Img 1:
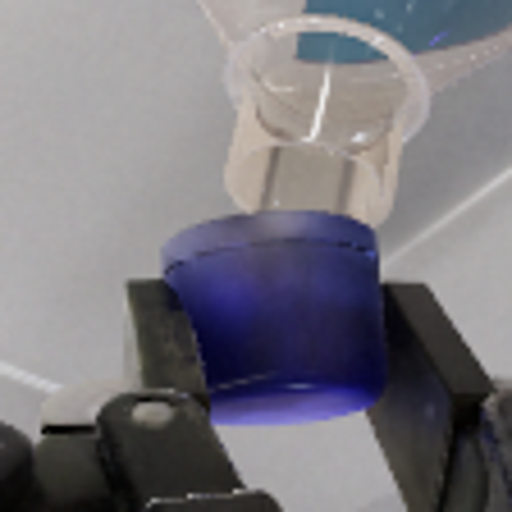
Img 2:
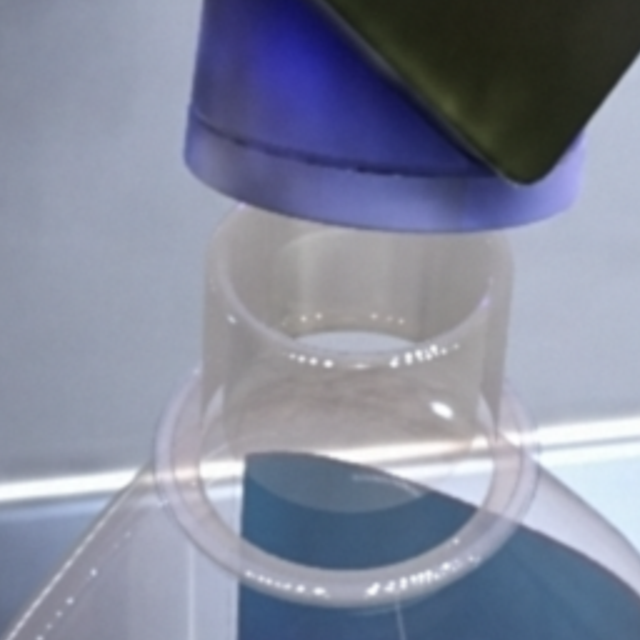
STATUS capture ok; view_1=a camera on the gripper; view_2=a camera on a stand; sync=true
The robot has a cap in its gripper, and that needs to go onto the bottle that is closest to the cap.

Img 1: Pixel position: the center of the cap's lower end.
[269, 246]
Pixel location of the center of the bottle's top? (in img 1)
[308, 190]
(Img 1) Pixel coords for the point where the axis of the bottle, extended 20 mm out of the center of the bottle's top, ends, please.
[285, 307]
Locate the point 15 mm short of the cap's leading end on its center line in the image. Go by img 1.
[276, 350]
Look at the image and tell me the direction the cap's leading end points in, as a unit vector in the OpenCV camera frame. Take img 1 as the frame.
[-0.01, -0.95, 0.31]
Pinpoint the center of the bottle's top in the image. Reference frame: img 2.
[360, 258]
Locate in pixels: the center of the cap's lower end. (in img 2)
[383, 171]
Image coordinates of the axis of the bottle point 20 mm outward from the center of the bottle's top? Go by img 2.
[374, 48]
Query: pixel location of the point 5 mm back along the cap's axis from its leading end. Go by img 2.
[390, 107]
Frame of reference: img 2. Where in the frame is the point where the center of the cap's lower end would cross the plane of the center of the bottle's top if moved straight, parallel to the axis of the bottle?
[374, 291]
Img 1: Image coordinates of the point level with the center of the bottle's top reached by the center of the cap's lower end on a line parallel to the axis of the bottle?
[282, 180]
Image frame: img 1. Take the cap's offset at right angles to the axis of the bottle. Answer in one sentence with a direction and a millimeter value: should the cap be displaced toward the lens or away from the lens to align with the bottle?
It should be displaced 1.1 mm away from the lens.
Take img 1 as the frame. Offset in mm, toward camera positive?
1.1 mm
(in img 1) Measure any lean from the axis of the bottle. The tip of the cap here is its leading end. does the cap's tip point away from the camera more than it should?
no
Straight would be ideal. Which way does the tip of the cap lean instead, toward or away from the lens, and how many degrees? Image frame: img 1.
Toward the lens, 14°
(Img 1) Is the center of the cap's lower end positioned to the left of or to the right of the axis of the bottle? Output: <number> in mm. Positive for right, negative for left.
-4.0
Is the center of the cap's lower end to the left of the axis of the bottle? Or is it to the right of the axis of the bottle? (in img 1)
left
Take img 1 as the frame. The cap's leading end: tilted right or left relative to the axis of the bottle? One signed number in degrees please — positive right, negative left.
-15
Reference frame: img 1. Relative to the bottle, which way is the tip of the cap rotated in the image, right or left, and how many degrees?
Left, 15 degrees
